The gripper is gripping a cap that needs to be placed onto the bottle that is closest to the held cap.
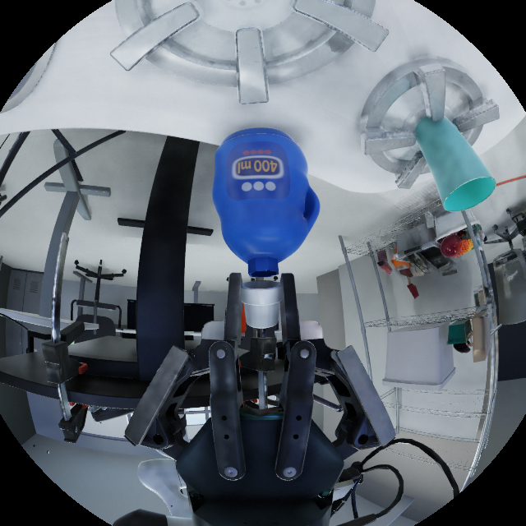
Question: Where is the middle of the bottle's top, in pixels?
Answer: [263, 274]
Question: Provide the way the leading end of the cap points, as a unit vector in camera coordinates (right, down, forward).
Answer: [-0.03, -0.99, -0.11]
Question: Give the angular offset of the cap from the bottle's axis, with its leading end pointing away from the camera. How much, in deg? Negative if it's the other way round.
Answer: -23
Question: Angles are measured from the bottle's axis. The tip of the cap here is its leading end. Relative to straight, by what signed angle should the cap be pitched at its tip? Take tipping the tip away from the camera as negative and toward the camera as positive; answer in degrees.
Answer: -23°
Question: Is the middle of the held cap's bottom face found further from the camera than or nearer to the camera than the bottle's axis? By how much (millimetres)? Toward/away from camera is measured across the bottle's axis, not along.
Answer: Can't tell exactly from this view: probably between 14.0 mm nearer and 2.0 mm nearer. I'd look again from closer, or from another side.
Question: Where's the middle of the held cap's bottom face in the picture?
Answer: [261, 284]
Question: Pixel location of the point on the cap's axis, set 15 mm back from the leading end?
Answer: [261, 308]
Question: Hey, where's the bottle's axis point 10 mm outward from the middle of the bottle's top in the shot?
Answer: [264, 290]
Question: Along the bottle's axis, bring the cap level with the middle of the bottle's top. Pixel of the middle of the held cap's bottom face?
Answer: [260, 271]
